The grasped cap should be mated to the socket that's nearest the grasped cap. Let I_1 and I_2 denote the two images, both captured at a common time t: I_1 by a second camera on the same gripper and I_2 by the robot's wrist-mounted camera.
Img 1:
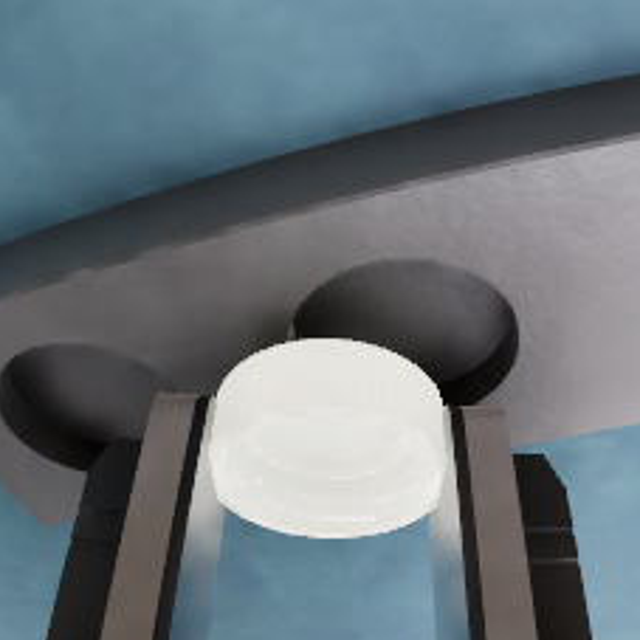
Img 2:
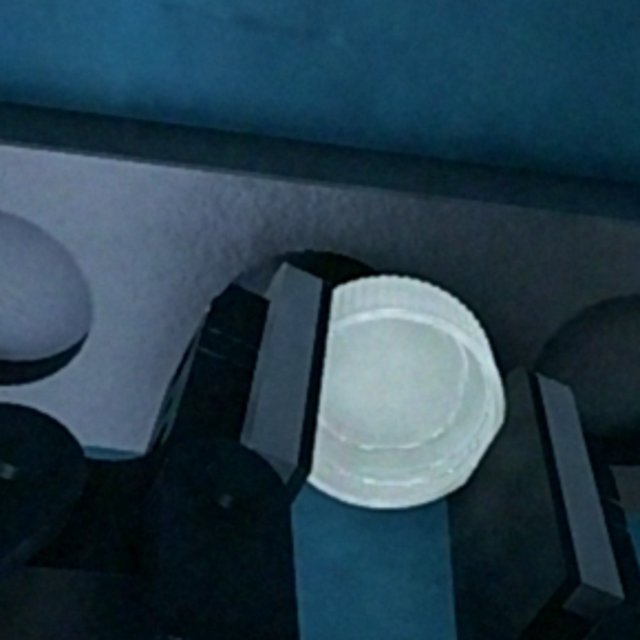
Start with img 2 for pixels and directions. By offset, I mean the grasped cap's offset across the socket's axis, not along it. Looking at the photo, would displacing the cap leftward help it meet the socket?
Yes
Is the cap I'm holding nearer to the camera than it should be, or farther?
It's nearer than it should be.
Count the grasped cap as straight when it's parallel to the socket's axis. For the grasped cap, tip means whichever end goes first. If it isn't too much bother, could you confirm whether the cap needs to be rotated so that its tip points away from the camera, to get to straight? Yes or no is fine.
No
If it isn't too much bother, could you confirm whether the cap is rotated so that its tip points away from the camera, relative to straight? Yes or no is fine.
Yes
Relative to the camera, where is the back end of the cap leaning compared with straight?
Toward the camera
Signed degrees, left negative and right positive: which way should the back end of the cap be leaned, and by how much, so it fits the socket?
-2°
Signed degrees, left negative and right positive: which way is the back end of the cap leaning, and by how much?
+2°
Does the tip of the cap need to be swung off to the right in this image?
Yes.
